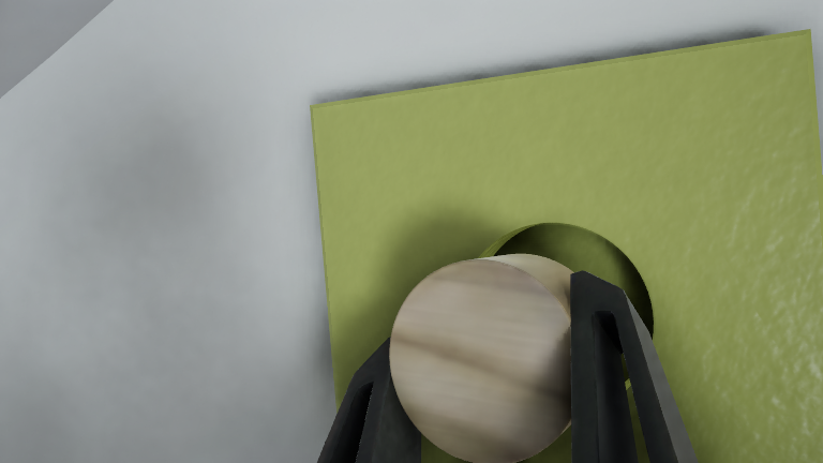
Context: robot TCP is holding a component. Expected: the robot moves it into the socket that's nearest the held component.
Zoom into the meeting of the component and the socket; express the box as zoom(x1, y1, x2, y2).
zoom(280, 3, 740, 463)
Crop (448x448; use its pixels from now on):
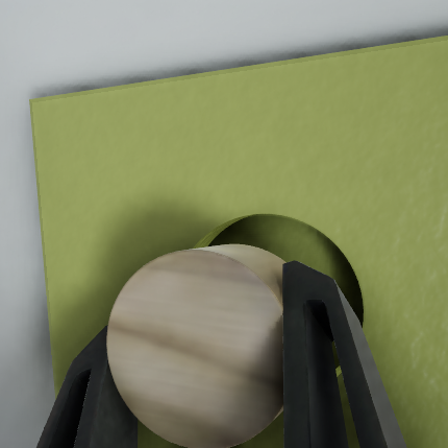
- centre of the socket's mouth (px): (264, 308)
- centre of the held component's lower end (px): (236, 330)
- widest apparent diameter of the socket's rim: 194 px
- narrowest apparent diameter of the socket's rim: 183 px
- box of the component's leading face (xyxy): [157, 244, 322, 416]
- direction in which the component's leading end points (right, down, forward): [0.43, -0.02, 0.90]
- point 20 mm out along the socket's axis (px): (242, 326)
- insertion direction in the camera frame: [0.36, -0.04, 0.93]
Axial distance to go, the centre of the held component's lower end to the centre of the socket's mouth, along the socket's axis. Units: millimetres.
Can't tell exactly from nearly end-on: probably 5 to 21 mm. A side view would settle it.
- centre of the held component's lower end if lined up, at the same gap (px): (254, 316)
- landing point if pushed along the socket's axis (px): (246, 321)
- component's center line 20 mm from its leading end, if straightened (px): (207, 352)
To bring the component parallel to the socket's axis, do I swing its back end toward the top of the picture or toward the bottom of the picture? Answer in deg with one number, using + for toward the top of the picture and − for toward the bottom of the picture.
-1.4
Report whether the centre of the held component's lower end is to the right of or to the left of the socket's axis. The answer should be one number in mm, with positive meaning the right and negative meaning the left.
-3
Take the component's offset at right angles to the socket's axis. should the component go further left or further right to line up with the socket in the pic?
further right
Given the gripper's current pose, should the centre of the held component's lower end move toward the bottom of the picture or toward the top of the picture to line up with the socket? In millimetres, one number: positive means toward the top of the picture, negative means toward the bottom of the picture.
3
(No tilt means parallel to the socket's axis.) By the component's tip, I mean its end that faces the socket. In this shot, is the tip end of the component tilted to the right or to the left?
It's tilted to the right.
